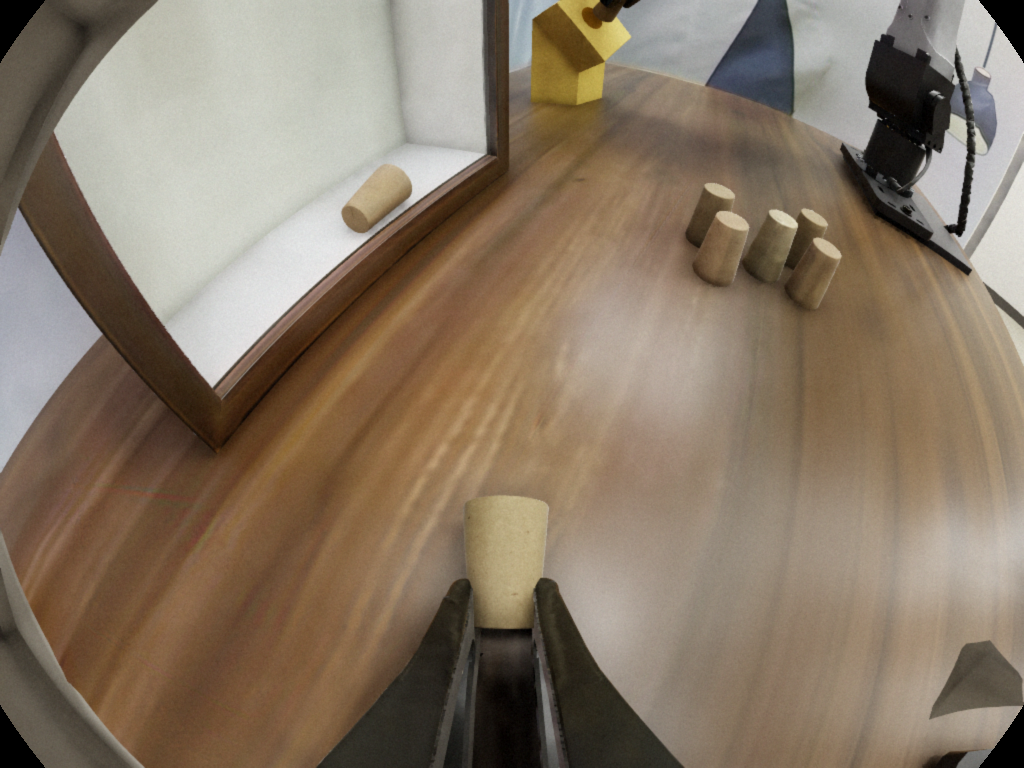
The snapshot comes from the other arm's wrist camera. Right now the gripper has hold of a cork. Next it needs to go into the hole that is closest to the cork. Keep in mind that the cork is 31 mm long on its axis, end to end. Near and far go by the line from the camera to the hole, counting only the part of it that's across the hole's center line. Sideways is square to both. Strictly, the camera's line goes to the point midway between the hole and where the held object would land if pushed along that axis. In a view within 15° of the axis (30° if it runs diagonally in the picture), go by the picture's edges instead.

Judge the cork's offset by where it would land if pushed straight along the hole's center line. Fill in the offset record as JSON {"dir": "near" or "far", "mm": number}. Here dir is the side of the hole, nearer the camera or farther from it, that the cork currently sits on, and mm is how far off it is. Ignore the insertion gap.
{"dir": "far", "mm": 3.6}

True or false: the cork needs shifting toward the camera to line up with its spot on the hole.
True

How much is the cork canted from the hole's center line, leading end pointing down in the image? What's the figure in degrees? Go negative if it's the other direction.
18.2

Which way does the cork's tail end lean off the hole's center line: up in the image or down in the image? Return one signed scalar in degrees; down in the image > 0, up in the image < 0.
-18.2
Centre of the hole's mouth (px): (592,17)
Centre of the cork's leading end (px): (603,14)
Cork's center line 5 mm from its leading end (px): (605,11)
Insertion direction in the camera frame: [-0.52, -0.27, 0.81]
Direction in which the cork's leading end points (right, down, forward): [-0.26, -0.13, 0.96]
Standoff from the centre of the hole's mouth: 10.8 mm
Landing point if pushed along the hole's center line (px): (595,18)
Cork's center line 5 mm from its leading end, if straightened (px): (607,12)
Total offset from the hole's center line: 3.9 mm
